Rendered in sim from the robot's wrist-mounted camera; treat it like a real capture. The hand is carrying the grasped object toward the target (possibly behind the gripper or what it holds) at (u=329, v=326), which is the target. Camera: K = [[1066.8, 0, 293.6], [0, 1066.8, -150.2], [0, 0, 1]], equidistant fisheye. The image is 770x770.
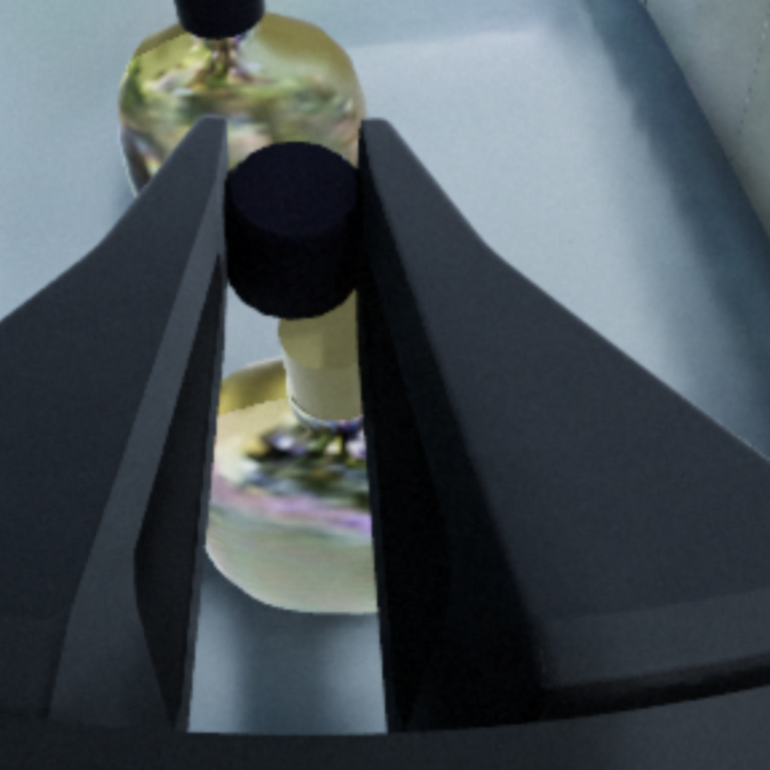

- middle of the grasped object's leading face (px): (293, 267)
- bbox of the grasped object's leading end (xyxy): [225, 216, 361, 322]
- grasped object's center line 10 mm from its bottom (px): (294, 211)
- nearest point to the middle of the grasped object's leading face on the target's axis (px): (327, 307)
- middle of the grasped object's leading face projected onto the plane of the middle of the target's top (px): (296, 287)
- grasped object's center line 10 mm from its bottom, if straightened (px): (283, 212)
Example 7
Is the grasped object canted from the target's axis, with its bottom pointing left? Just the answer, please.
yes
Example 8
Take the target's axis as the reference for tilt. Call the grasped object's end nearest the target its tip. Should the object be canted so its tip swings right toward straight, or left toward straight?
Right
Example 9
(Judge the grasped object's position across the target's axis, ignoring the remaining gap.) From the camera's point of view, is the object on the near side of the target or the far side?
The far side.
